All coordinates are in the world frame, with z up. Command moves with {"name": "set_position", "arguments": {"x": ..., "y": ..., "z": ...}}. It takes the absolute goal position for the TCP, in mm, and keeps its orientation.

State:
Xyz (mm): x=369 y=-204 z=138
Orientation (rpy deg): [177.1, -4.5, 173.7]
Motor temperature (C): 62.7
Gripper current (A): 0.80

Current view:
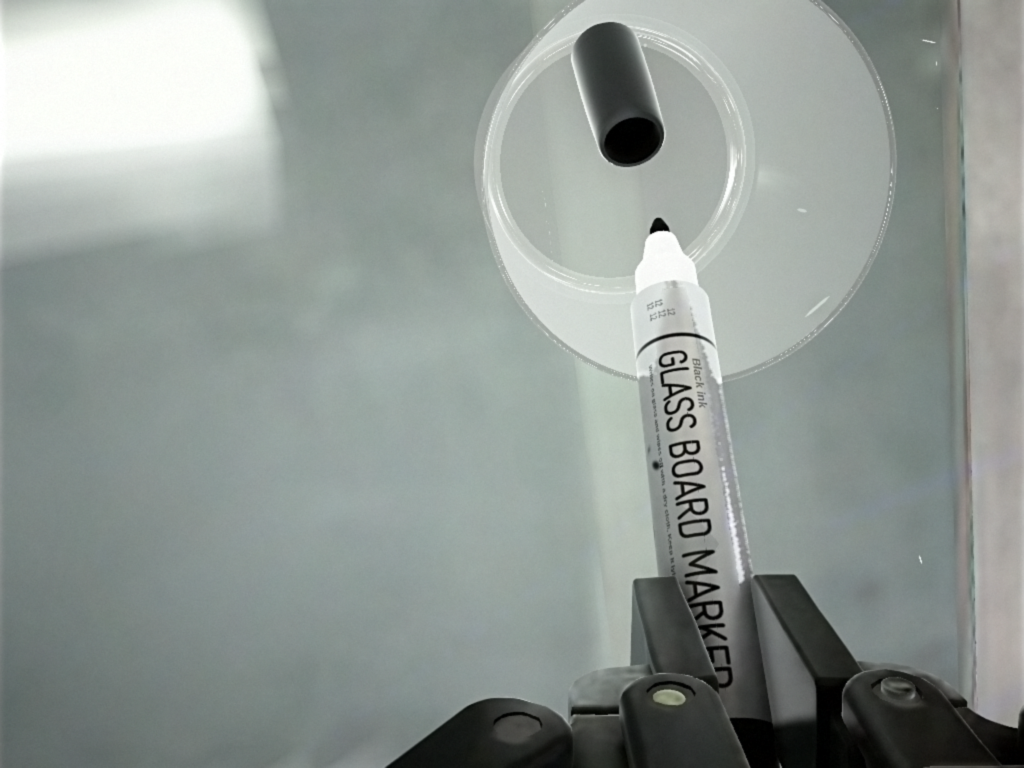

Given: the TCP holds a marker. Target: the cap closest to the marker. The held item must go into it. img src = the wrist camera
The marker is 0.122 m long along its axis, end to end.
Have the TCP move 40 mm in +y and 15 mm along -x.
{"name": "set_position", "arguments": {"x": 354, "y": -164, "z": 138}}
